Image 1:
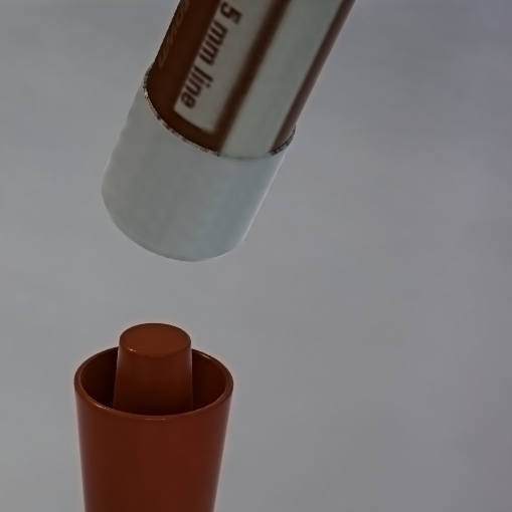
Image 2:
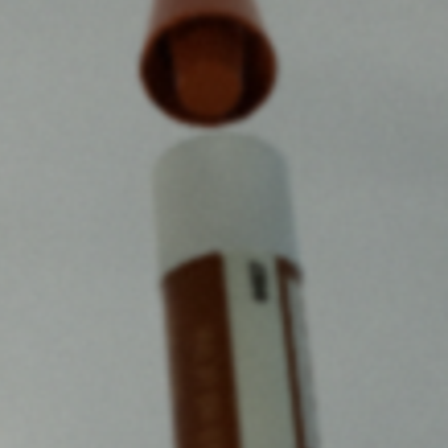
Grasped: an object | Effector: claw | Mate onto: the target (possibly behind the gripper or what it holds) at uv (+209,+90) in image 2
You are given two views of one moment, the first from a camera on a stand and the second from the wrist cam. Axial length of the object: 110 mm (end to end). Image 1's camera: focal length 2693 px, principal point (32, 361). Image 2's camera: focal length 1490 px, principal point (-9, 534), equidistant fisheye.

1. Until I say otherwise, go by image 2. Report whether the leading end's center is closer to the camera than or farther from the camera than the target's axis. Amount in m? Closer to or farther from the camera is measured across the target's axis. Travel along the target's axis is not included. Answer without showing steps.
0.0017 m farther
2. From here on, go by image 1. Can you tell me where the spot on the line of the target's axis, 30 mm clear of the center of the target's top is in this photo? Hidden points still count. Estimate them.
(162, 100)
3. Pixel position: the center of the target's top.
(155, 338)
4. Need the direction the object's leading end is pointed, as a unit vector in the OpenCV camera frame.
[-0.28, 0.66, 0.70]
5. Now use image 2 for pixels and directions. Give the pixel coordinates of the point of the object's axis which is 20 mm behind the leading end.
(233, 309)
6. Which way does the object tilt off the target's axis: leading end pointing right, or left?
Left
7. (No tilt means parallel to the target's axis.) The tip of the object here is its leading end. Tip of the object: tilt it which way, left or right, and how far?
3° to the right
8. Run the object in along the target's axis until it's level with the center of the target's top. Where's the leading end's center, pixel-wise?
(214, 101)
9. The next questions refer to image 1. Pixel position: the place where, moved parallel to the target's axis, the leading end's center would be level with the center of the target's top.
(167, 342)
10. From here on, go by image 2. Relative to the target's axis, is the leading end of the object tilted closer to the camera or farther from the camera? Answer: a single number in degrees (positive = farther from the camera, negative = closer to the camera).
-24
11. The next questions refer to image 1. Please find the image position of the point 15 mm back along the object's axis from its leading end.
(214, 114)
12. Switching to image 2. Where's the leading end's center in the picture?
(218, 169)
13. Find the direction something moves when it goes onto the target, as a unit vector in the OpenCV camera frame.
[0.09, -0.73, 0.68]
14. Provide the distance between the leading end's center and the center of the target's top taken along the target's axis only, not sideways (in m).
0.0171
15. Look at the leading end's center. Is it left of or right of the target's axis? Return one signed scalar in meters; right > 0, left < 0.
0.0006
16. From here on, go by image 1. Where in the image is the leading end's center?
(172, 209)
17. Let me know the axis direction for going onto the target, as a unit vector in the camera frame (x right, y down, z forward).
[-0.01, 0.88, 0.47]
